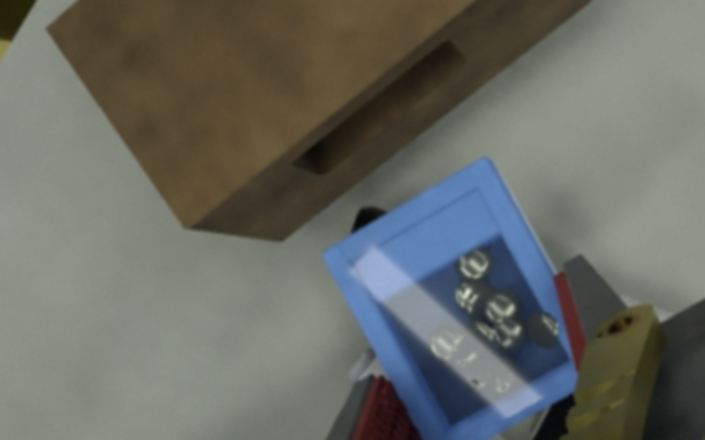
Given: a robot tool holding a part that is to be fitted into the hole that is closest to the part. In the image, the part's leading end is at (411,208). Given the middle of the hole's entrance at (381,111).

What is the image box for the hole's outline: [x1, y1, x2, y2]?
[288, 38, 468, 176]

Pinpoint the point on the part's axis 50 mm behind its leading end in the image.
(517,402)

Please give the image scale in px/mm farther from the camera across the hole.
1.6

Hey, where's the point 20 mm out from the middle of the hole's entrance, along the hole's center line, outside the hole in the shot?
(431,183)

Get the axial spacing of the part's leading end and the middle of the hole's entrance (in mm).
22.1 mm

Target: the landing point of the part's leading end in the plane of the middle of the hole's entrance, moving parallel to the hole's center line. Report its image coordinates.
(355,128)

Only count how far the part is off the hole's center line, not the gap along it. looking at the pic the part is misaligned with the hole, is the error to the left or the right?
to the left

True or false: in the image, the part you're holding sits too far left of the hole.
True

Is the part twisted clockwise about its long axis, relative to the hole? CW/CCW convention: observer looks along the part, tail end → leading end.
yes

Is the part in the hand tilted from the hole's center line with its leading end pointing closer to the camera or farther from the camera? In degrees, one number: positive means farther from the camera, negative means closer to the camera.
+1

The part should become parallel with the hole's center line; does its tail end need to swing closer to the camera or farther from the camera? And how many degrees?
farther, 1 degree

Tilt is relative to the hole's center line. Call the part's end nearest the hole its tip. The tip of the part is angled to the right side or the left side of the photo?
It is angled to the right side.

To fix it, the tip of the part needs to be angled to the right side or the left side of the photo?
It needs to be angled to the left side.
